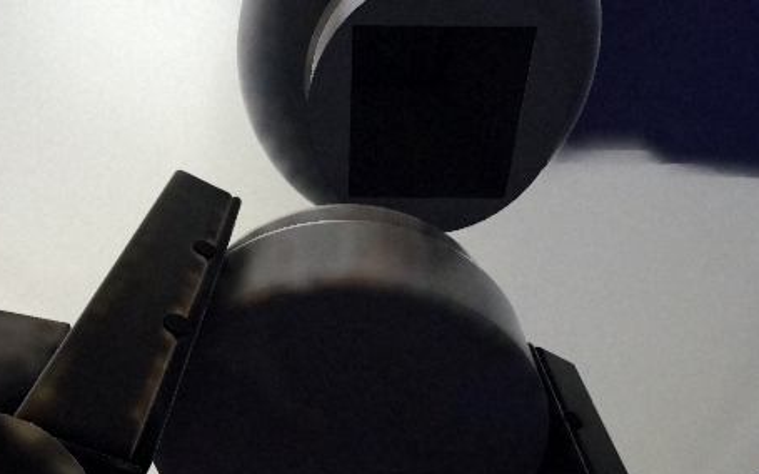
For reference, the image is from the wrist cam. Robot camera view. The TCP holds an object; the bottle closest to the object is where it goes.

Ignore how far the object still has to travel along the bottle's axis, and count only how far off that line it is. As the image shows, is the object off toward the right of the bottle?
No
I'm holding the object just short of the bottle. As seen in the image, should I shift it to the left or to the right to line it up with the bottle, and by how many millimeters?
To the right, 15 mm
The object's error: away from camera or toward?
Away from the camera.
